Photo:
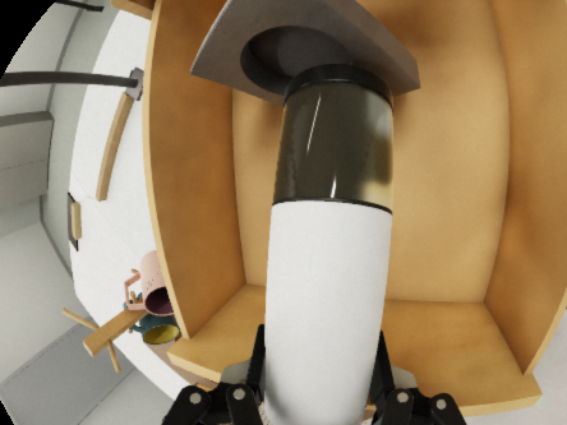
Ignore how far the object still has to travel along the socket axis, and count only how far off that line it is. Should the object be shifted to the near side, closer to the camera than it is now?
Yes
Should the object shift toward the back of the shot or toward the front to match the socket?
Toward the front
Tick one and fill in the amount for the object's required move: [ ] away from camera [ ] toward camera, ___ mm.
Toward camera, 12.3 mm
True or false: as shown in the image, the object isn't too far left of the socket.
True
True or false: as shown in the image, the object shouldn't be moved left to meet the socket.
False
